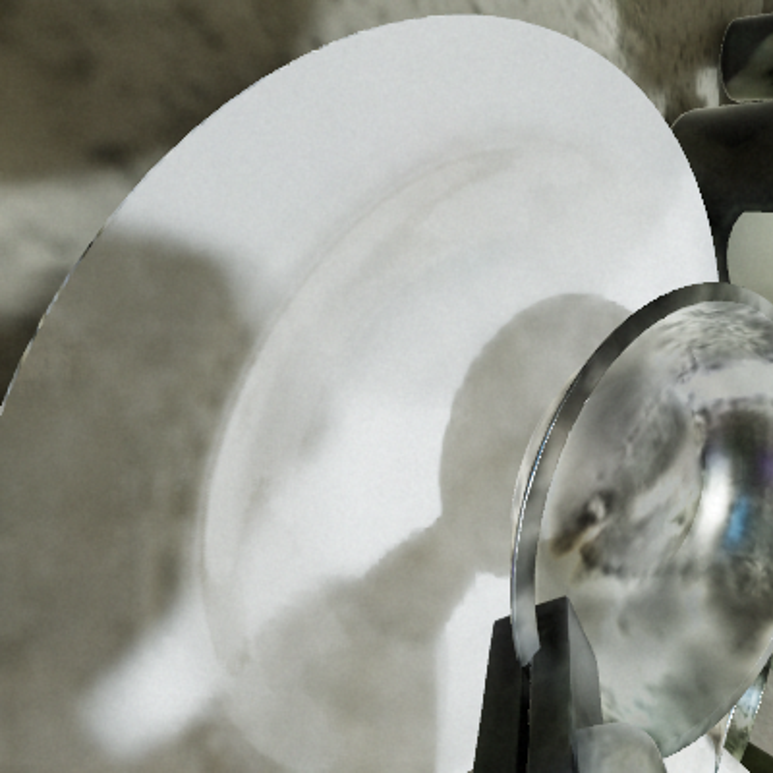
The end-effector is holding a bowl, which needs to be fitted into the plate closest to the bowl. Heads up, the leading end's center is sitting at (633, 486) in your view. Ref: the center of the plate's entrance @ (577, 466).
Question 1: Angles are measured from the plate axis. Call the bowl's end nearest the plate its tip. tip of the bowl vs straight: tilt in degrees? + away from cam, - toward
+18°
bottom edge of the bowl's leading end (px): (589, 612)
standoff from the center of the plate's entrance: 20.6 mm
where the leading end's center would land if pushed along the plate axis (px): (579, 466)
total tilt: 18 deg
